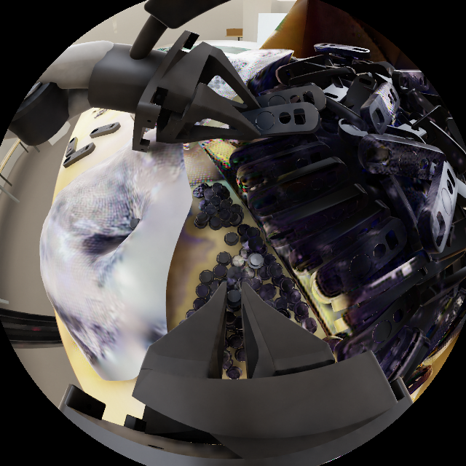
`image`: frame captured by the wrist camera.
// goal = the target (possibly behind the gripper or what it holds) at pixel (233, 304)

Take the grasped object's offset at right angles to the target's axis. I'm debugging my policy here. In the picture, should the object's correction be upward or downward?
Downward
